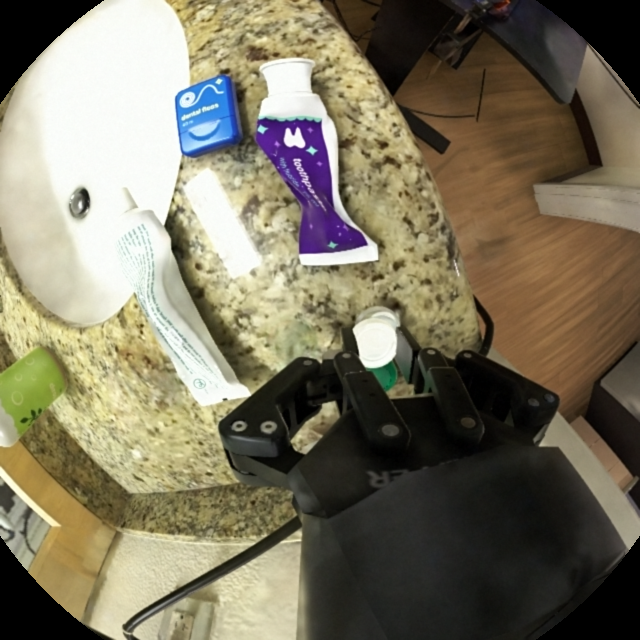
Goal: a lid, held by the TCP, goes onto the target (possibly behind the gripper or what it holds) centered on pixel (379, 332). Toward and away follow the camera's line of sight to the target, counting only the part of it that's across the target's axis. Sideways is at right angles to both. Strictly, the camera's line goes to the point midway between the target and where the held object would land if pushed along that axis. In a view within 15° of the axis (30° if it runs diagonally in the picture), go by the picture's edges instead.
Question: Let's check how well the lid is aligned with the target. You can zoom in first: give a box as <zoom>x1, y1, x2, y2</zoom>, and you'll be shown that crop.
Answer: <zoom>330, 300, 430, 400</zoom>
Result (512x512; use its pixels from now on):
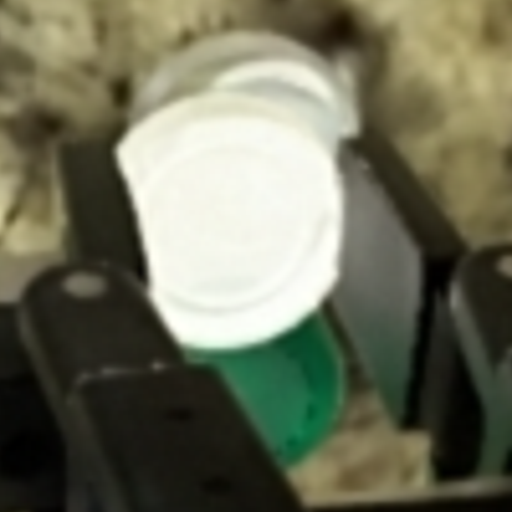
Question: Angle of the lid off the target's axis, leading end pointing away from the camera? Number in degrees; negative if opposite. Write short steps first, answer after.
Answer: Leading end at (218, 212)
10 mm back along its center line: (231, 244)
If it were straight, that would be at (233, 250)
The difference has a component of 5.6 px toward the camera
At about 7.05 px/mm, that's 5.6 / 7.05 = 0.8 mm
Its rear end leans asin(0.8 / 10) = 5° that way, so its leading end points away from the camera
So: 5
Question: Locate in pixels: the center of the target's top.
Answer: (254, 164)
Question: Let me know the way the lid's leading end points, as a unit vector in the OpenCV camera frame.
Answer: [0.02, -0.31, 0.95]
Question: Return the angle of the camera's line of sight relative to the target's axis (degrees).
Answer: 28°
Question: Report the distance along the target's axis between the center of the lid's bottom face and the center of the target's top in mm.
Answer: 7.8 mm
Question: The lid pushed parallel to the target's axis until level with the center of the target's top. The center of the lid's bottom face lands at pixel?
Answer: (207, 185)
